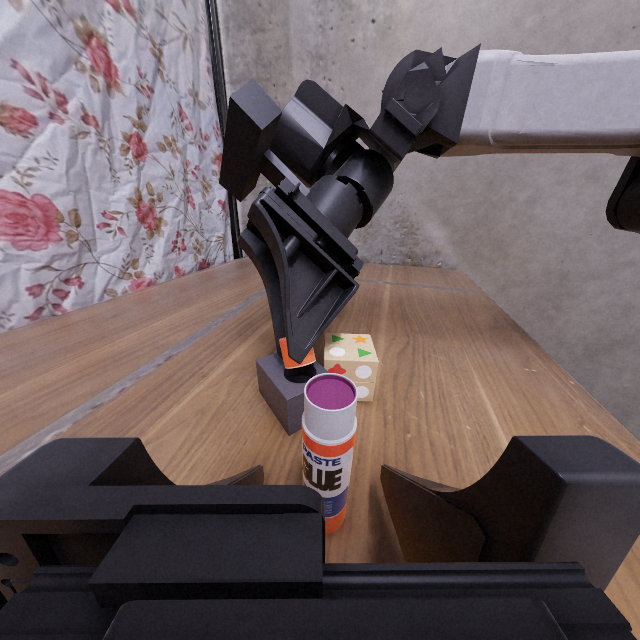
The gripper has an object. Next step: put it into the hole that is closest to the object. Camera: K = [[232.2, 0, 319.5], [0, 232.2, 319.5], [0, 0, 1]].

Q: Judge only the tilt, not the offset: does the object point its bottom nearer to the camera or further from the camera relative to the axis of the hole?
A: nearer
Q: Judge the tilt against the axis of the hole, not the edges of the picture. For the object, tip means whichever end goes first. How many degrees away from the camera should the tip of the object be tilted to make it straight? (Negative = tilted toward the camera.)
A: 27°
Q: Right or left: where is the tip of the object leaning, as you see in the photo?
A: right
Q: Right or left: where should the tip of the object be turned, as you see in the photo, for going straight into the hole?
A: left
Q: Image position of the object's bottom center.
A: (300, 364)
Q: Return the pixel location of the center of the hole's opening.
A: (300, 372)
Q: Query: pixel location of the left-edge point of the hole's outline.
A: (283, 372)
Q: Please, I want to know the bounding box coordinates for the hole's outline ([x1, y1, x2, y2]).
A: [283, 362, 316, 383]
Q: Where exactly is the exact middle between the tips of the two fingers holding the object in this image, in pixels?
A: (288, 359)
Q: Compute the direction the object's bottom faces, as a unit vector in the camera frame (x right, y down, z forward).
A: [0.22, 0.98, 0.01]
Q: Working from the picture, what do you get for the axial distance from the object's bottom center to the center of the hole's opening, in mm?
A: 8 mm
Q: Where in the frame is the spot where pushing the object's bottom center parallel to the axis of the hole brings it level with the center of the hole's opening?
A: (300, 371)
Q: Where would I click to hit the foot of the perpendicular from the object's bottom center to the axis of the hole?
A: (300, 364)
